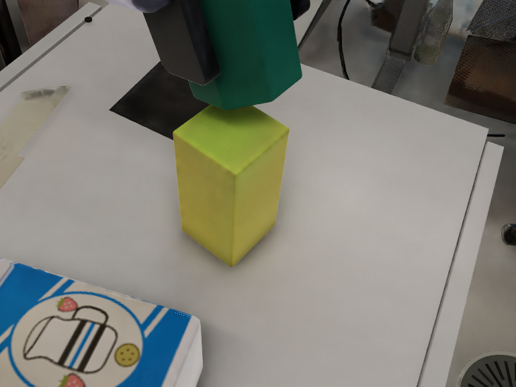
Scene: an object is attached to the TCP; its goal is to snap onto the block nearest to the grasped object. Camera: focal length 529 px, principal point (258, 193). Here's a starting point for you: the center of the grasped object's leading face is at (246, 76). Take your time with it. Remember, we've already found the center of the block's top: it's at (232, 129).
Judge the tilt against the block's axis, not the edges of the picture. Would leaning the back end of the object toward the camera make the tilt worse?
No
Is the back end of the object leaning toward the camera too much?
No
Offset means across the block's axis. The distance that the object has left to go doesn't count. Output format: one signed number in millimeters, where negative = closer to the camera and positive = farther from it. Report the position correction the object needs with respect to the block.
-15.4
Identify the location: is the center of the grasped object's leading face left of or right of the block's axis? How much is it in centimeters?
right, 0.43 cm
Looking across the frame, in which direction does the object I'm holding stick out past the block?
To the right.
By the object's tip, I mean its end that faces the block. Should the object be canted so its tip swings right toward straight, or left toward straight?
Left
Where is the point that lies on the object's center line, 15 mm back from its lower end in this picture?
(237, 37)
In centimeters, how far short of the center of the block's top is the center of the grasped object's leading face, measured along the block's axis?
1.09 cm
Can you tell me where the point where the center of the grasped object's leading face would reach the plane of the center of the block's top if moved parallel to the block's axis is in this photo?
(245, 99)
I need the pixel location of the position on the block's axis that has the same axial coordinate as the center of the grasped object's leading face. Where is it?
(232, 105)
